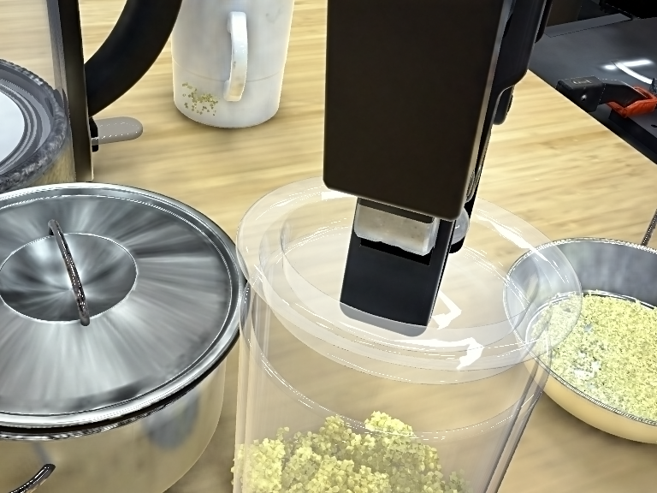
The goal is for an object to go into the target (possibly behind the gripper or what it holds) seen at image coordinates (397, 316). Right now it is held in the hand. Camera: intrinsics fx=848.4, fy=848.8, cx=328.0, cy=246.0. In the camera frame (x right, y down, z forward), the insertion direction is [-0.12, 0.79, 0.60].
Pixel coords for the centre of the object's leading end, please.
(399, 298)
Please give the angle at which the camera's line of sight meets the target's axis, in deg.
49
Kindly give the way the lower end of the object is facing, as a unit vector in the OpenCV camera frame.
[-0.15, 0.86, 0.49]
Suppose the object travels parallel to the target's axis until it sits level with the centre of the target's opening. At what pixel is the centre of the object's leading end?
(395, 315)
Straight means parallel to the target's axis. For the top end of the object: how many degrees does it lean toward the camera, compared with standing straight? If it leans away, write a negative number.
-7°
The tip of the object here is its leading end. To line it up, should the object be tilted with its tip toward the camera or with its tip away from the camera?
Tilt it 7° with its tip away from the camera.
